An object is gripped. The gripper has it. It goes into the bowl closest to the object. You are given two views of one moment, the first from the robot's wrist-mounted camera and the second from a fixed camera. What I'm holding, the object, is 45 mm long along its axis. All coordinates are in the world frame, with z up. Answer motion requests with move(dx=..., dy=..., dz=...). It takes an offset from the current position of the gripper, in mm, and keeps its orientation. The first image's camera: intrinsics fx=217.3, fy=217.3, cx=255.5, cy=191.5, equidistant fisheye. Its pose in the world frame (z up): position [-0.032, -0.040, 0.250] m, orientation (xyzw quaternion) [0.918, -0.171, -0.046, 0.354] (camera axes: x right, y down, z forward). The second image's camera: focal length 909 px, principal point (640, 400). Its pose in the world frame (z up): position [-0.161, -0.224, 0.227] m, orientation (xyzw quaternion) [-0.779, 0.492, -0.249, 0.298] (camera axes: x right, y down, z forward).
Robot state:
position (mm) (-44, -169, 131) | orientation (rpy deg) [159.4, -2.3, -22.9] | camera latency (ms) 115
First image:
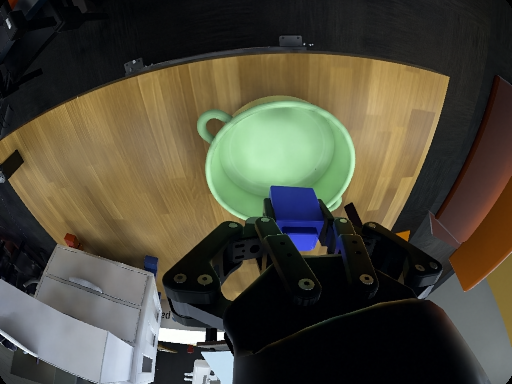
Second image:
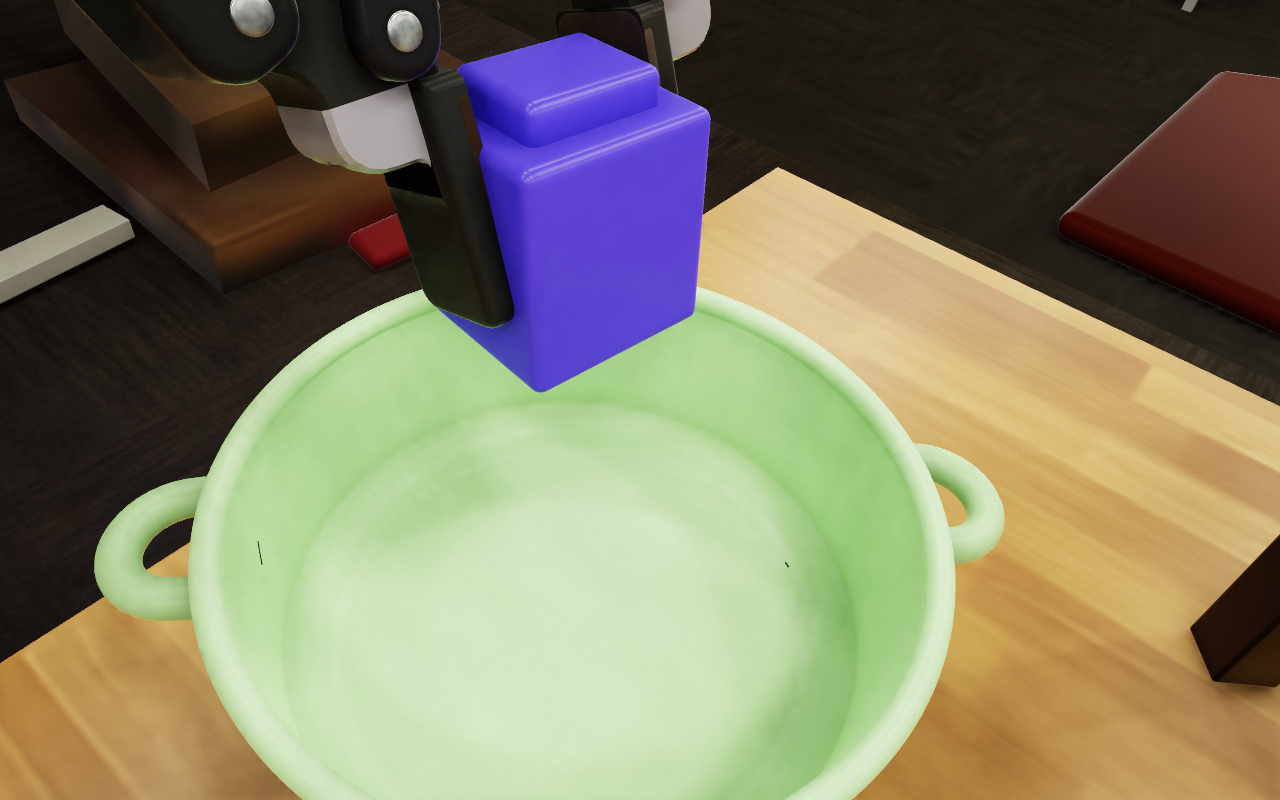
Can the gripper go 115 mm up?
move(dx=0, dy=0, dz=115)
